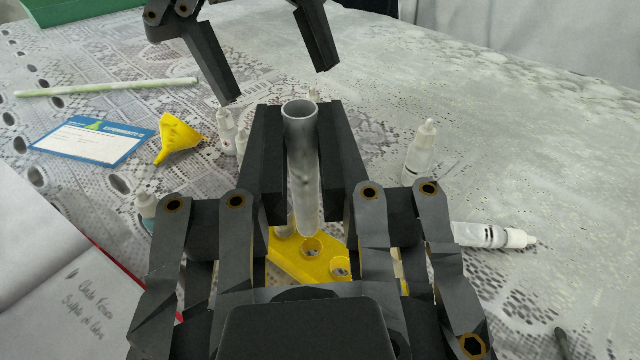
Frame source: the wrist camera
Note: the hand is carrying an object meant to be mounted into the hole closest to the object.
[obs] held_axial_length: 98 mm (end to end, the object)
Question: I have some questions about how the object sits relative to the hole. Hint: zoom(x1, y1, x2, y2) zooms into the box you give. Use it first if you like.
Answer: zoom(250, 140, 370, 260)
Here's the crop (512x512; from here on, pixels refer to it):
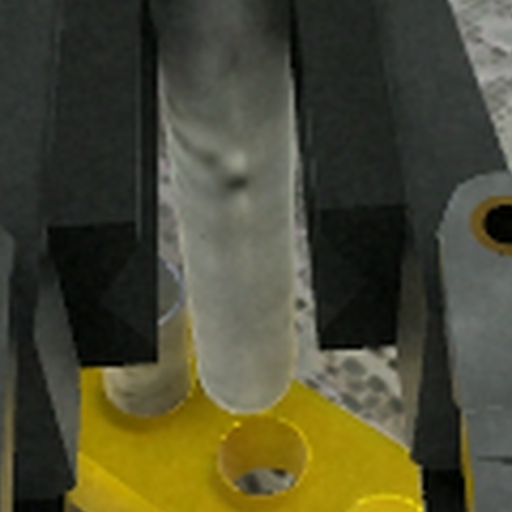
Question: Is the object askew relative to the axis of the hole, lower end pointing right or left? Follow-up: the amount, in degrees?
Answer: 0°
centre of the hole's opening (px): (263, 454)
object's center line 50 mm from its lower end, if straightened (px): (233, 168)
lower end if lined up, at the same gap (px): (257, 361)
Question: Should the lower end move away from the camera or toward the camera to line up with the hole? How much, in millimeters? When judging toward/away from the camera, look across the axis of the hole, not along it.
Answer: away, 4.4 mm
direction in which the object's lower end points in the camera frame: [0.01, 0.69, 0.73]
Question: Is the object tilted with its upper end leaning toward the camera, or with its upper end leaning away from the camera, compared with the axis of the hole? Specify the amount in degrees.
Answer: toward, 1°
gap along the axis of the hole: 28.2 mm
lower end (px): (247, 384)
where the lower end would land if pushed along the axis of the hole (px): (254, 476)
